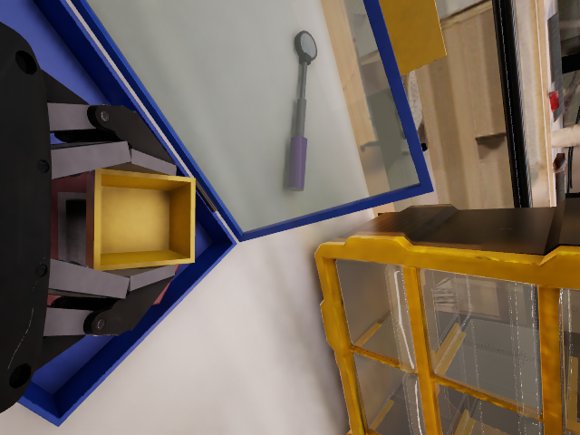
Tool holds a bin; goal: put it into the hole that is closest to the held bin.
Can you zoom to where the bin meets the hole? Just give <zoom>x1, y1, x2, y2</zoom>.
<zoom>0, 130, 220, 350</zoom>
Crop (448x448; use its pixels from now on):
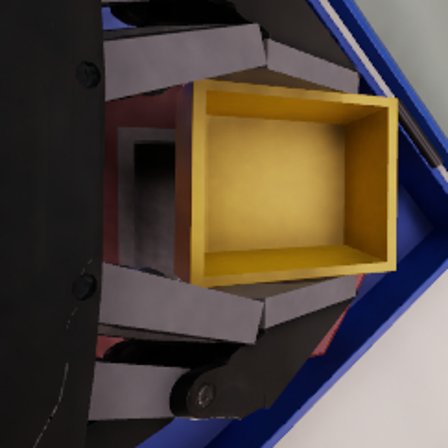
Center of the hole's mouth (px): x=234, y=222
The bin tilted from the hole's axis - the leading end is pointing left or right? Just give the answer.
Right
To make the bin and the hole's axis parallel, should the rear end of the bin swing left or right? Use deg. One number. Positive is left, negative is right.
-3.7
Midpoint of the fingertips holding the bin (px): x=312, y=184
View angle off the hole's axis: 14.0°
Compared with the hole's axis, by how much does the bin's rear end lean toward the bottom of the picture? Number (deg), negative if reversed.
0.2
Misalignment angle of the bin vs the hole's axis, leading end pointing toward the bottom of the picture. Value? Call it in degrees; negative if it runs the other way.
-0.2
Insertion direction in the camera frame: [-0.70, 0.01, 0.71]
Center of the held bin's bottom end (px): x=275, y=184
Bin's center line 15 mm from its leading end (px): x=290, y=183
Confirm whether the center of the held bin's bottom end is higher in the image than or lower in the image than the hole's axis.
Higher
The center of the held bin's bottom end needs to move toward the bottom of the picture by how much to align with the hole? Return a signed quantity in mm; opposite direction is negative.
11.6
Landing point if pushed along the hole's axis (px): x=249, y=184
